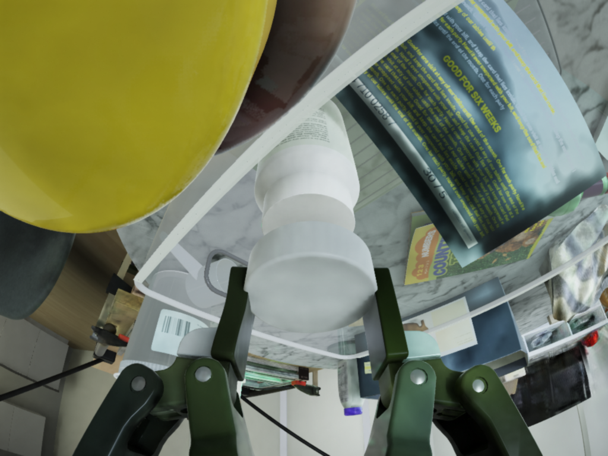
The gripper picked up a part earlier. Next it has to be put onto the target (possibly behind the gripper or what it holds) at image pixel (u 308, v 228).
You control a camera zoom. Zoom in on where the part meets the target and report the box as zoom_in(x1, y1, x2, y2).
zoom_in(190, 150, 420, 380)
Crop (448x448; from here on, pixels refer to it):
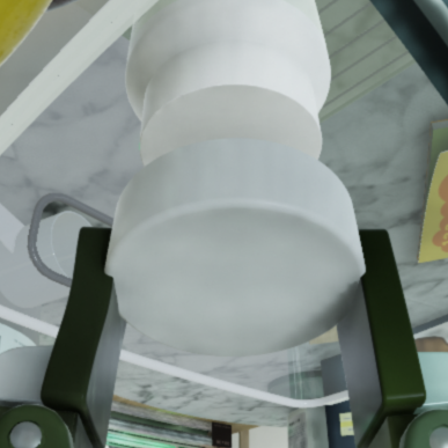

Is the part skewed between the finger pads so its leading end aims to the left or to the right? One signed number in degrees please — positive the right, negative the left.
0

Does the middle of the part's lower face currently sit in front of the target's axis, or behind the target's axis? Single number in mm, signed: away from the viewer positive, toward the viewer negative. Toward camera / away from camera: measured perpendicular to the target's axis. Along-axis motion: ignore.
-2

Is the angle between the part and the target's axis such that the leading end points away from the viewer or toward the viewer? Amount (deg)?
9° away

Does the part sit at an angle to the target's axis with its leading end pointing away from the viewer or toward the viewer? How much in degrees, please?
9° away

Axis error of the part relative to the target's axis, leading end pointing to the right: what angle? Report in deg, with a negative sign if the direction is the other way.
+1

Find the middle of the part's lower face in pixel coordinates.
(234, 230)

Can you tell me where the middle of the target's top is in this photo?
(230, 152)

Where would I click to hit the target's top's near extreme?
(228, 84)

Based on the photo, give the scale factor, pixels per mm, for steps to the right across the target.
4.5

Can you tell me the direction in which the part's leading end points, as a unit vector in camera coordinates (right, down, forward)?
[0.01, -0.64, 0.77]

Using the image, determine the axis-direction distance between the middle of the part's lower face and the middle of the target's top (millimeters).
22

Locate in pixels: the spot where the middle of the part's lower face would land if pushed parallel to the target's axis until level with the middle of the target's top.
(231, 145)

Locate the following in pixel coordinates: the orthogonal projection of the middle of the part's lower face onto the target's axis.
(233, 236)
